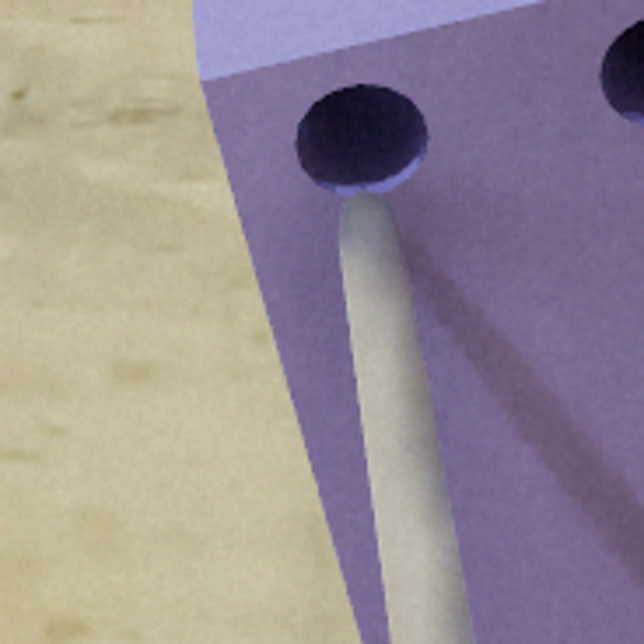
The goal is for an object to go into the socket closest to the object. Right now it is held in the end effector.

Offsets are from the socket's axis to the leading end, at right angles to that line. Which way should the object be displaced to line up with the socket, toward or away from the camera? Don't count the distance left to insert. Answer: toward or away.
toward

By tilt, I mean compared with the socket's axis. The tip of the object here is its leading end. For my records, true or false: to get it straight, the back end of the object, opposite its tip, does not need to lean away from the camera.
False
